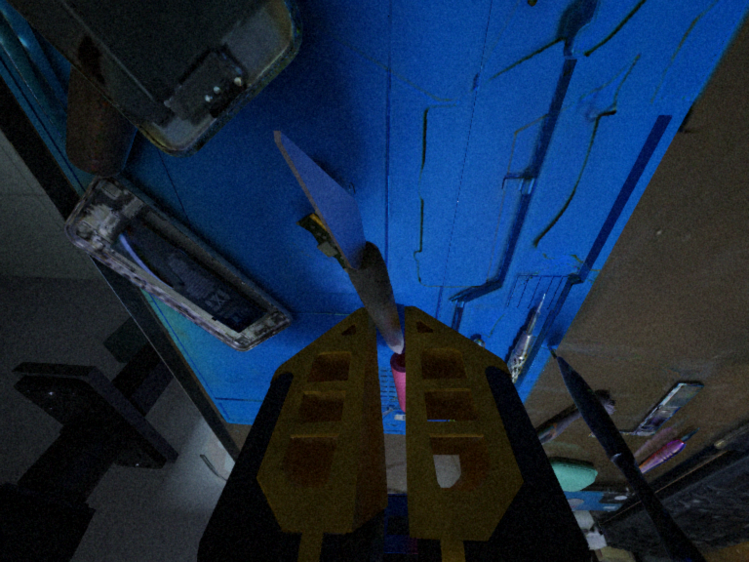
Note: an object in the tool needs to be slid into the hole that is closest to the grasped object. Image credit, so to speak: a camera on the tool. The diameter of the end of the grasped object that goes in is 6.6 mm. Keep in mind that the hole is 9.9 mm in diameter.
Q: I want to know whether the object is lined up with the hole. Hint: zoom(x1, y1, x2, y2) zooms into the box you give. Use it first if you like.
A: zoom(340, 300, 440, 400)
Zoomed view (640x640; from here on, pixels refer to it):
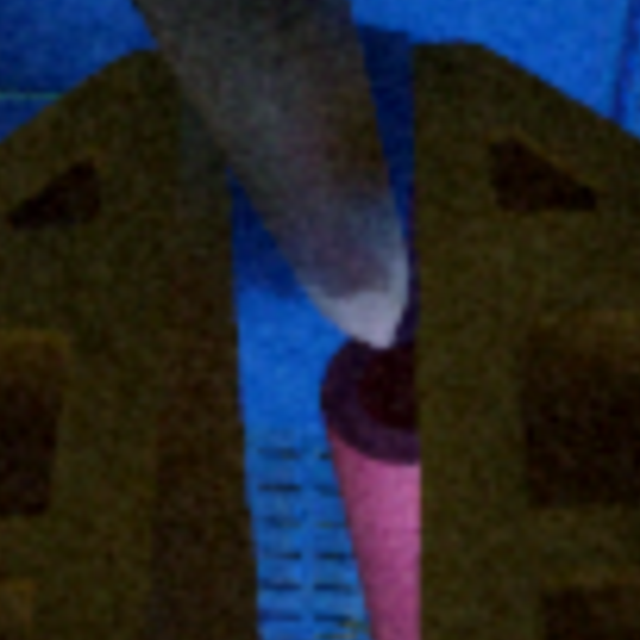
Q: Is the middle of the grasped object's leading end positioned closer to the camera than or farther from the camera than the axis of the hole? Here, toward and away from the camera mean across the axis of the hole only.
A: Farther
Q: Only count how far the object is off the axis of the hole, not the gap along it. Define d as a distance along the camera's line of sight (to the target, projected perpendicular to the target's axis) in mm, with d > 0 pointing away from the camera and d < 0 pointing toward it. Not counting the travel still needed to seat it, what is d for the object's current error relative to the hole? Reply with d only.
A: 4.7
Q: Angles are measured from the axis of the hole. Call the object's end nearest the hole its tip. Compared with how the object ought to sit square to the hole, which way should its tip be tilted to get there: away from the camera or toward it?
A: Toward it
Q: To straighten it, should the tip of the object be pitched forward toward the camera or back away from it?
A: The tip should be pitched forward toward the camera.
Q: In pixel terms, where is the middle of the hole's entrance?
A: (412, 386)
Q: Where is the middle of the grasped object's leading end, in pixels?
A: (380, 336)
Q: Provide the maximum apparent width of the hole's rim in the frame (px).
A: 109 px
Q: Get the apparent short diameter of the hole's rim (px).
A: 89 px
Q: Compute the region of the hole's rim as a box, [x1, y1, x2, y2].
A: [358, 343, 466, 432]
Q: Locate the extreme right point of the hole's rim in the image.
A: (466, 377)
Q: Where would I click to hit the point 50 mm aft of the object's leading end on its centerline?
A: (343, 244)
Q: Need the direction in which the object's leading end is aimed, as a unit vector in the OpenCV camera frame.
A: [0.13, 0.36, 0.92]
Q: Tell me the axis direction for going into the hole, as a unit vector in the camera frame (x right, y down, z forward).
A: [0.17, 0.79, 0.58]
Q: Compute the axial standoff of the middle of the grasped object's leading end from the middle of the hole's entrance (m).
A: 0.0019 m
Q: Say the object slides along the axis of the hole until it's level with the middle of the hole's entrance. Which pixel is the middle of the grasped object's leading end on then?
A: (383, 349)
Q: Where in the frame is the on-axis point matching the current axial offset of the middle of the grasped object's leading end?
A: (410, 373)
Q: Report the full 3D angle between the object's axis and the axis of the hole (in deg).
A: 32°
